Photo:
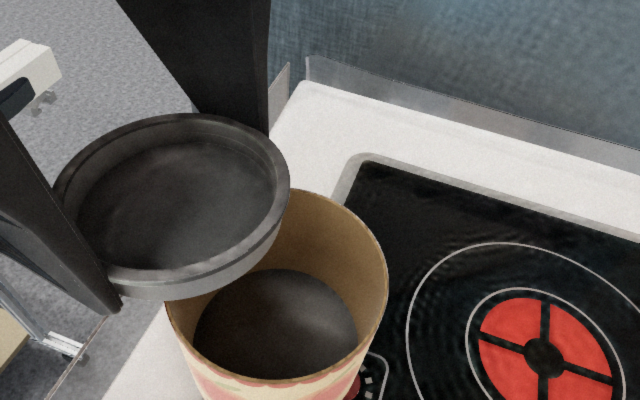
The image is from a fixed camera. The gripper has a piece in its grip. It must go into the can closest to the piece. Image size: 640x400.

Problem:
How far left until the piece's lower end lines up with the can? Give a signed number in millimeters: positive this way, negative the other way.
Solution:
-25.8

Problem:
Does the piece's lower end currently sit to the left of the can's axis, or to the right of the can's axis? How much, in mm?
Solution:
left, 25.8 mm
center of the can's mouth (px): (278, 271)
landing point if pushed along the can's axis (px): (183, 221)

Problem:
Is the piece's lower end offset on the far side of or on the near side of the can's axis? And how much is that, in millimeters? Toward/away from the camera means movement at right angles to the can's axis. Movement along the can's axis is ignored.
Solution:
far side, 22.5 mm

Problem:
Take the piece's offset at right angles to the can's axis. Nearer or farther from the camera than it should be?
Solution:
farther
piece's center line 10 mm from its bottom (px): (174, 189)
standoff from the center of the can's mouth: 4.3 mm
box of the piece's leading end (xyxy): [72, 146, 282, 301]
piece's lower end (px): (181, 212)
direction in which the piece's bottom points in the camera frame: [-0.04, 0.68, 0.73]

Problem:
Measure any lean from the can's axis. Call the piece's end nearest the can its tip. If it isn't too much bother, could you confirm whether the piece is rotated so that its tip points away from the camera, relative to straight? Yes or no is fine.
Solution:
No

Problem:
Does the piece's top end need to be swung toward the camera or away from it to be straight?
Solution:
The top end needs to be swung toward the camera.

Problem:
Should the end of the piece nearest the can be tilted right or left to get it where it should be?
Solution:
left

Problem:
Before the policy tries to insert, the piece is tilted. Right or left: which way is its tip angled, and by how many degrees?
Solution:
Right, 2 degrees
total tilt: 4°
